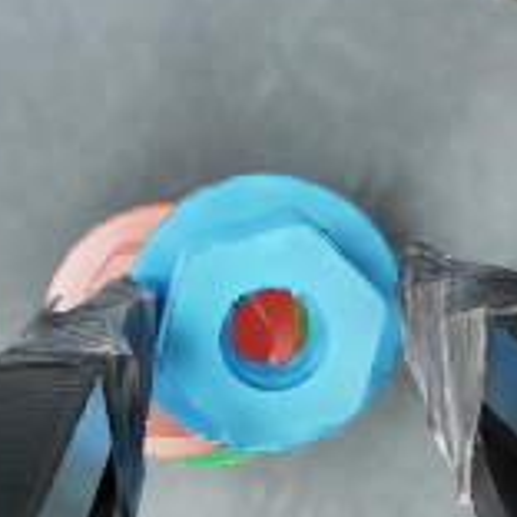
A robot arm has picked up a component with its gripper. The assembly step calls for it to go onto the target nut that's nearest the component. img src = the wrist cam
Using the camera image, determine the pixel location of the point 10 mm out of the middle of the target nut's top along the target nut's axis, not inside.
(168, 361)
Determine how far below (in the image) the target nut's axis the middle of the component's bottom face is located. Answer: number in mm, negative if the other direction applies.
-4.9
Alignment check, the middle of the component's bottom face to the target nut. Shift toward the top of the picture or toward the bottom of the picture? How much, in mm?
Down, 4.9 mm
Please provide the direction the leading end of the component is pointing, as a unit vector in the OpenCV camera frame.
[-0.01, -0.16, 0.99]
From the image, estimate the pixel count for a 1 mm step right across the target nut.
8.0
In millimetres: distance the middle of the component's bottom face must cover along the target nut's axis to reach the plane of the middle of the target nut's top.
Unclear from nearly end-on: roughly 0 to 8 mm. A side view would settle it.
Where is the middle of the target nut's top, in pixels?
(169, 346)
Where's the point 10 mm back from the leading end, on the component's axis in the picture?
(271, 332)
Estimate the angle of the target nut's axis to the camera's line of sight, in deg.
10°
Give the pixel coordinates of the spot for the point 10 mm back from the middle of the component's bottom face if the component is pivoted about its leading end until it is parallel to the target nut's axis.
(269, 326)
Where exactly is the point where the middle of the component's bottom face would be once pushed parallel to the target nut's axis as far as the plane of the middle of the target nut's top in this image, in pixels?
(261, 307)
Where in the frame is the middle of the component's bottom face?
(263, 312)
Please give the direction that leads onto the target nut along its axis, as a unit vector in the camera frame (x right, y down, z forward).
[0.02, -0.09, 1.00]
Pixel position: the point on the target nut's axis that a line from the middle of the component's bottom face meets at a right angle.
(168, 352)
